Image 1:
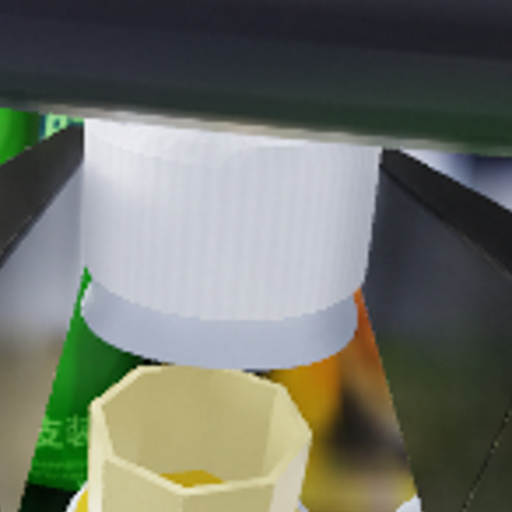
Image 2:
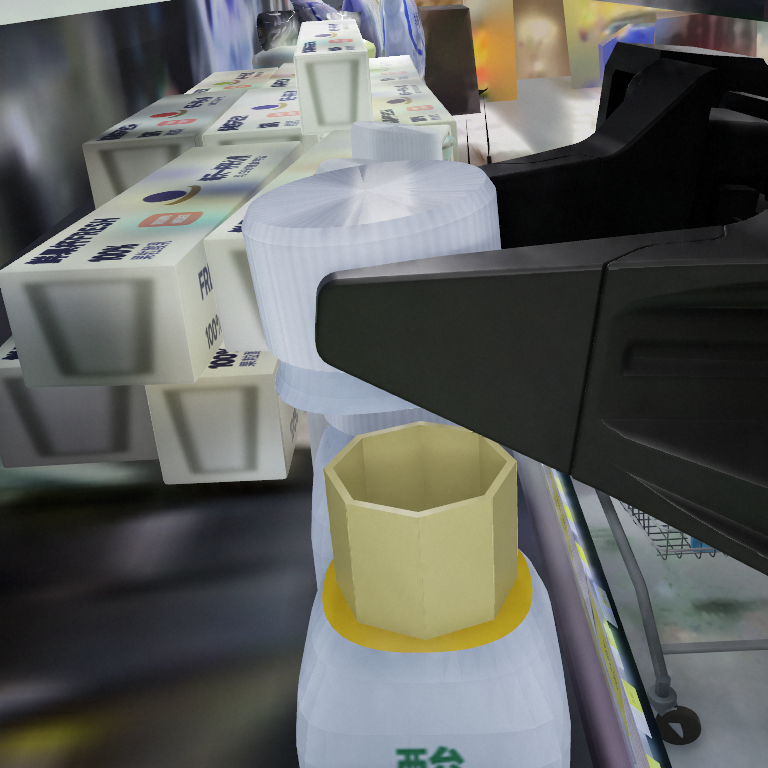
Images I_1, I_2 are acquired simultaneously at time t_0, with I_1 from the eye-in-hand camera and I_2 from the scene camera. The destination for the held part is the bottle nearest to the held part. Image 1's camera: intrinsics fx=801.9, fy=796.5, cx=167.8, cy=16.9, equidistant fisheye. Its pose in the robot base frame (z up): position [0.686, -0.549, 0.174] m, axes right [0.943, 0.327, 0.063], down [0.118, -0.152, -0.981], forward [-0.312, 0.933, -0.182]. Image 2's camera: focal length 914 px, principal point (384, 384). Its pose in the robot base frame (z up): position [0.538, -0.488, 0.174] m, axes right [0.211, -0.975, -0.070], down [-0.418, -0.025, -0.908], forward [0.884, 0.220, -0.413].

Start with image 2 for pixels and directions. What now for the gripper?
Swing the held part's upper end 4° right, pivoting on its lower end. Shift the held part 3.4 mm right and 1.0 mm towards the camera. Then push it straight on.
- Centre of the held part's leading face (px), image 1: (221, 299)
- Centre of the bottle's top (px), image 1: (200, 421)
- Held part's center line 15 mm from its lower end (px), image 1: (229, 195)
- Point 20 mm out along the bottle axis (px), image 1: (212, 303)
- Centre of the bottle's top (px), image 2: (419, 464)
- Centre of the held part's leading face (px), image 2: (390, 357)
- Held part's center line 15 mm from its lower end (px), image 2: (377, 266)
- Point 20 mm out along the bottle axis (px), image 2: (412, 351)
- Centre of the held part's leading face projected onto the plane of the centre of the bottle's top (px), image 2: (398, 463)
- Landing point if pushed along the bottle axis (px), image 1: (209, 407)
